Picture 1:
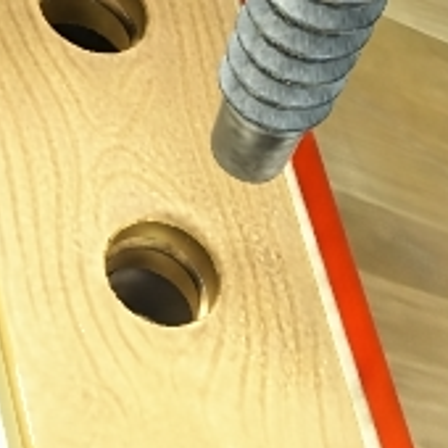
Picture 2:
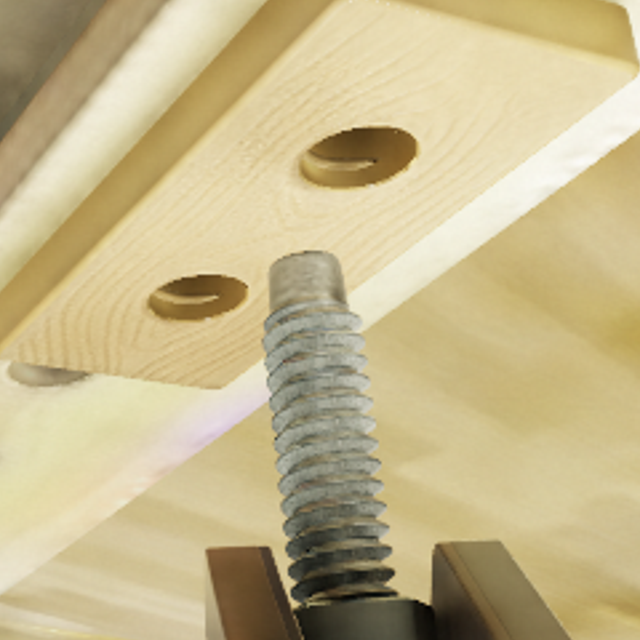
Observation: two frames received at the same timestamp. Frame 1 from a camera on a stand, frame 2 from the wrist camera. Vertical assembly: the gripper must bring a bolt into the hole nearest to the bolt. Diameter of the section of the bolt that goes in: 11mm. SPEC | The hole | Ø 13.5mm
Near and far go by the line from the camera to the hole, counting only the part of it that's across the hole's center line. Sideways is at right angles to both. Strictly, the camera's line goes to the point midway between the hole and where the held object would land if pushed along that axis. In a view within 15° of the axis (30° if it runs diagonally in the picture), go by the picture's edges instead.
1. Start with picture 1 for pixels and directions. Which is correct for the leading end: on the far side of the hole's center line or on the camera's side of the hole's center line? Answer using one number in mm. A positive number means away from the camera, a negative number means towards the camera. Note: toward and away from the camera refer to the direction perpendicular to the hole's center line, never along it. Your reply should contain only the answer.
+8

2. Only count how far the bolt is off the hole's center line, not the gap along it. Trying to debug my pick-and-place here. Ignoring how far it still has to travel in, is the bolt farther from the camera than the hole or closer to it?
Farther

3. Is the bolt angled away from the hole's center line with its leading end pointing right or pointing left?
right

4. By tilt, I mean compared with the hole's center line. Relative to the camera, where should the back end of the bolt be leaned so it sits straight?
Toward the camera

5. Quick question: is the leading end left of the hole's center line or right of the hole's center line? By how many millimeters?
2 mm right

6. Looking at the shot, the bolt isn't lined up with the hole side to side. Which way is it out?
Right
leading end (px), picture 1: [246, 153]
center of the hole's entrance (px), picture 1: [163, 271]
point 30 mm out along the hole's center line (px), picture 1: [272, 40]
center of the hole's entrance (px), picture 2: [358, 160]
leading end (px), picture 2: [303, 263]
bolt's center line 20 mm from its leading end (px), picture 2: [323, 427]
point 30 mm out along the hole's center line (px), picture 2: [397, 393]
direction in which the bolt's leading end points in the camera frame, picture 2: [-0.05, -0.95, 0.31]
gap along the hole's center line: 12 mm
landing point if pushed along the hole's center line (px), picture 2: [289, 171]
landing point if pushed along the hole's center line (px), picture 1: [205, 234]

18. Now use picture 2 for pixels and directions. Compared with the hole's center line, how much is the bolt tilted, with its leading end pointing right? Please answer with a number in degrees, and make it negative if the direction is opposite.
+1
